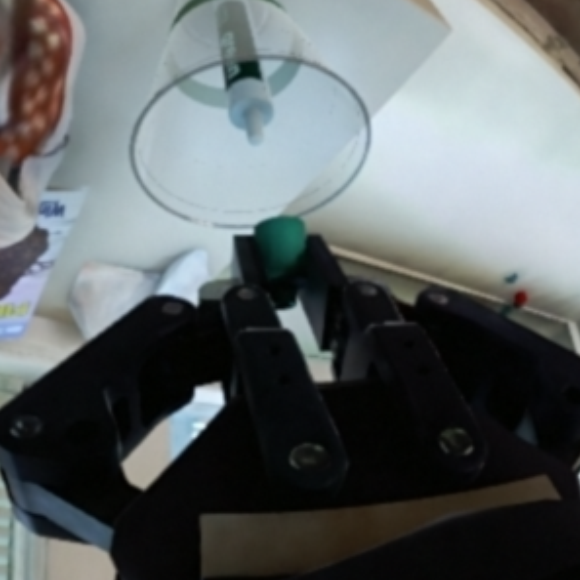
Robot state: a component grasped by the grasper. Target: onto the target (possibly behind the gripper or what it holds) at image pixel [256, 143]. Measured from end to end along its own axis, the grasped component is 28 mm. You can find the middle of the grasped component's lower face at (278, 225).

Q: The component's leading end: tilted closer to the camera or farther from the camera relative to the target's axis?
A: closer

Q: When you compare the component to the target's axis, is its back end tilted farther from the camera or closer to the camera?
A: farther

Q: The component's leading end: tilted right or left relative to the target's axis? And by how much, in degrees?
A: 7° right

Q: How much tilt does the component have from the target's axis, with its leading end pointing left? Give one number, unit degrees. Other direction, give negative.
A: -7

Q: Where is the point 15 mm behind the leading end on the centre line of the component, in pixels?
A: (280, 268)

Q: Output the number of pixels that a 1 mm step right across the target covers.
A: 2.7

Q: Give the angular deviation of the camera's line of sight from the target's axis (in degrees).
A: 45

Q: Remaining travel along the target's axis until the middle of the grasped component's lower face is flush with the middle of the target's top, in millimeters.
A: 35.9 mm

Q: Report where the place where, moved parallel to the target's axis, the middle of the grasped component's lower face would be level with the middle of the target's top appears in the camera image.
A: (264, 147)

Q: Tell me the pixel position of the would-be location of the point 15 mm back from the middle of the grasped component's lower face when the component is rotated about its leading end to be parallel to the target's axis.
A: (285, 264)
